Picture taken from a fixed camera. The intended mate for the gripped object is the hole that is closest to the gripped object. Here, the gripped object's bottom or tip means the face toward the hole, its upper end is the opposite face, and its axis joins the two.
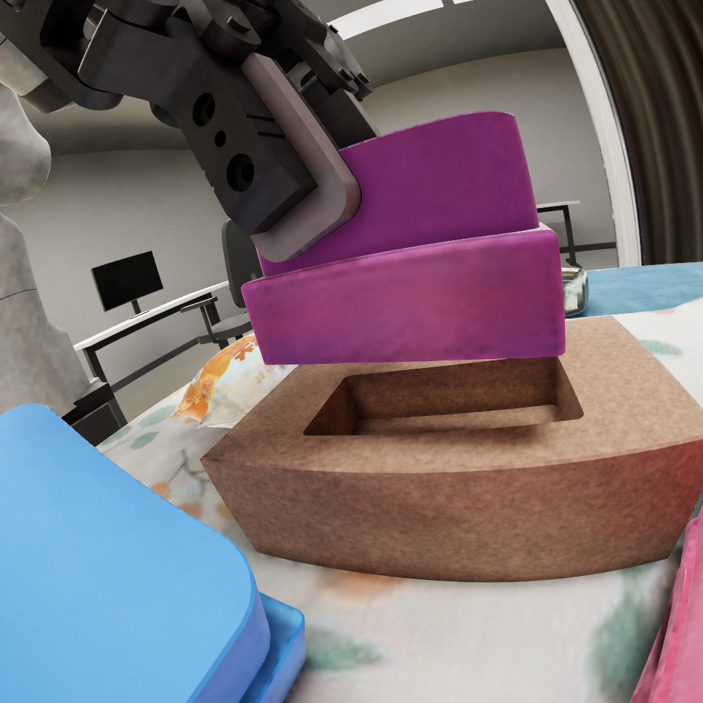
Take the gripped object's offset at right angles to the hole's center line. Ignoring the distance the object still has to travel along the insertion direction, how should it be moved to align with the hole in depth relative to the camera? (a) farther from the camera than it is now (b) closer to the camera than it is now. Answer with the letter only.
a
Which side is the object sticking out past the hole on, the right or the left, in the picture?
left
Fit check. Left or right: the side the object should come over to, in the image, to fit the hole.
Right
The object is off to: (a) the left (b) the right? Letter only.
a
